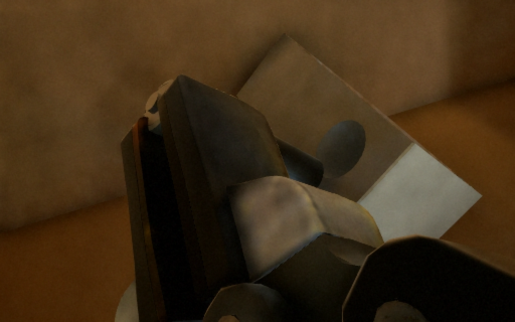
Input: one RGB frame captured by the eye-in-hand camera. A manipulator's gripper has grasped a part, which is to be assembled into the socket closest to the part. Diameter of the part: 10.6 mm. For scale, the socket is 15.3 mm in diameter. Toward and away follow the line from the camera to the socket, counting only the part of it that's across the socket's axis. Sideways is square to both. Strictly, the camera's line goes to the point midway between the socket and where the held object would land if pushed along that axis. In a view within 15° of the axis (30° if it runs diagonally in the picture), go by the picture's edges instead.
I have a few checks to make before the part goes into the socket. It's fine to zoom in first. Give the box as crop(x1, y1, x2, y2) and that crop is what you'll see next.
crop(280, 70, 480, 270)
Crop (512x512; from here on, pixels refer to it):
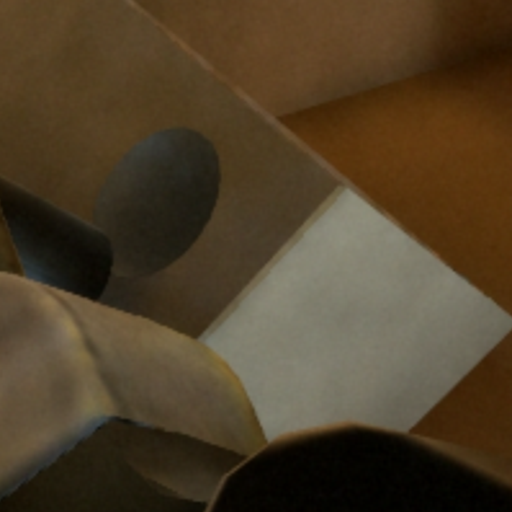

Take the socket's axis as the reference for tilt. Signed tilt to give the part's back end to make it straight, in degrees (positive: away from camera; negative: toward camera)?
+4°

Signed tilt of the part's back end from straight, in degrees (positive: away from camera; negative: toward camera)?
-4°

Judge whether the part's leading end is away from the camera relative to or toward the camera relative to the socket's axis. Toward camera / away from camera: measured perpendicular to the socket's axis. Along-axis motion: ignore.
Away

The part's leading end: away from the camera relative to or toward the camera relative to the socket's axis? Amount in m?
Away, 0.001 m

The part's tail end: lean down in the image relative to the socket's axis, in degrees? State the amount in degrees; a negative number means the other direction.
1

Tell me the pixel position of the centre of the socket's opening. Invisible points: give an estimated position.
(152, 201)

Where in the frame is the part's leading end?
(72, 276)

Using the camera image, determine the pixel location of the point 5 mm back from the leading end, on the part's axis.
(37, 259)

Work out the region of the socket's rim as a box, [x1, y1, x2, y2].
[91, 127, 220, 278]

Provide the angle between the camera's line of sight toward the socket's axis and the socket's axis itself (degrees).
47°

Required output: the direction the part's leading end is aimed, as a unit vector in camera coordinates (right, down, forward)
[0.71, 0.34, 0.62]

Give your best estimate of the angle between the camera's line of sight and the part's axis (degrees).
45°

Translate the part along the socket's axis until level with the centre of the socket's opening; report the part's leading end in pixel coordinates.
(88, 286)

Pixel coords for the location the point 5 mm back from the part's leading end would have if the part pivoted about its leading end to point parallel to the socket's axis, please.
(36, 257)

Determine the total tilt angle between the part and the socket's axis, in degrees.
4°
